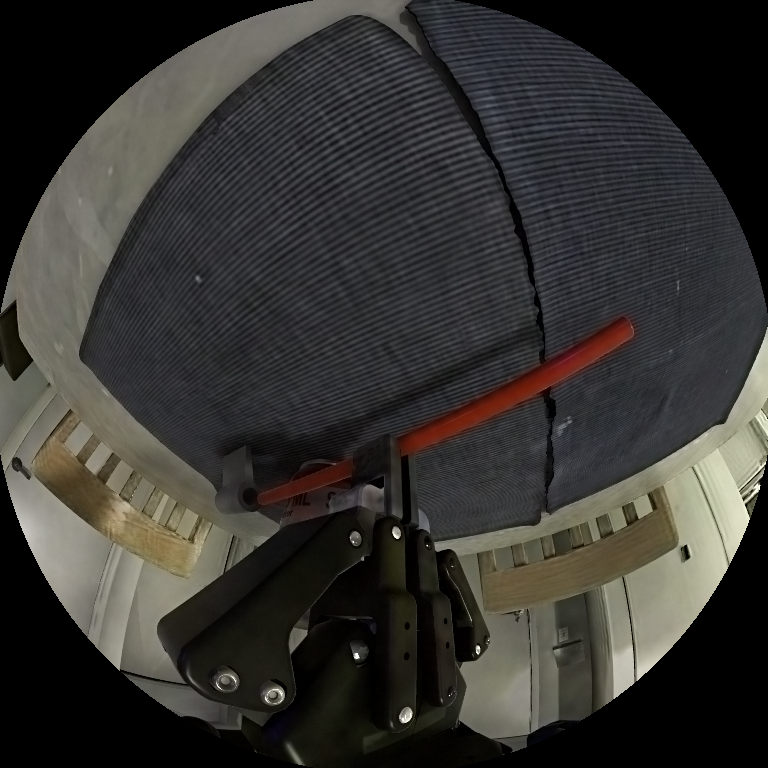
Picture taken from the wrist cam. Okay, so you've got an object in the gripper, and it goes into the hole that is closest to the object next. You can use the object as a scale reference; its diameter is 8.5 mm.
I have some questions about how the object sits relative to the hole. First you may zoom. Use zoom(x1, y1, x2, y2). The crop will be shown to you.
zoom(220, 470, 320, 570)
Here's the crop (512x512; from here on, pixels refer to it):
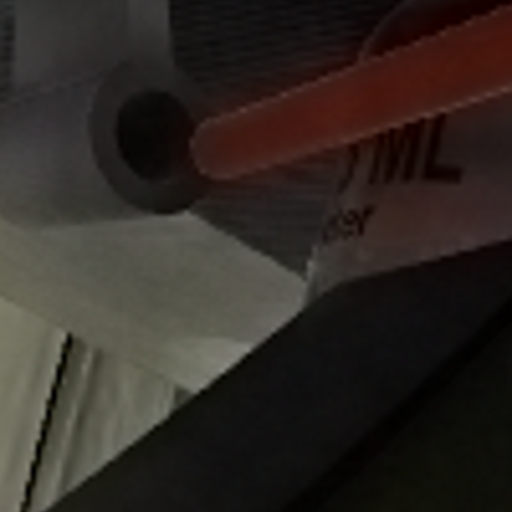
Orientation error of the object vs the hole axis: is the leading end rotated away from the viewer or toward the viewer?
away
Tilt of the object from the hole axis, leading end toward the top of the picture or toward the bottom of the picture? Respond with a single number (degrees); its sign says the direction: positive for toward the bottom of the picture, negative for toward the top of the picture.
2.9
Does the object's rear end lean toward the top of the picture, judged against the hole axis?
yes
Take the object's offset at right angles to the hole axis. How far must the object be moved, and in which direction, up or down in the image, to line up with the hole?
3.9 mm up
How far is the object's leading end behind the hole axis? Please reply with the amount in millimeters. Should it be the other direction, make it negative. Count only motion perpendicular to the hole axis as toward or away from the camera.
2.3
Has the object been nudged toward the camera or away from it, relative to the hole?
Away from it
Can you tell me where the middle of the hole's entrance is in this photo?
[156, 136]
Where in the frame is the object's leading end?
[216, 150]
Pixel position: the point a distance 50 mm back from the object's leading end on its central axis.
[421, 79]
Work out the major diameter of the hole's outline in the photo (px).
98 px
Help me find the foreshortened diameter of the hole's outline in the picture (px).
79 px
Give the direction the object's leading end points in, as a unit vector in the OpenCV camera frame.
[-0.78, 0.46, 0.43]
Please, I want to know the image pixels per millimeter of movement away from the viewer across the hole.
5.7
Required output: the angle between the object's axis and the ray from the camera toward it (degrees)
30.3°
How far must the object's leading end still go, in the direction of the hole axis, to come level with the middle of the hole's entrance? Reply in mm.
11.2 mm
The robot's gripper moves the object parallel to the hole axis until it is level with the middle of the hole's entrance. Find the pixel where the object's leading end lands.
[177, 158]
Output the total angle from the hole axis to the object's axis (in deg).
4.1°
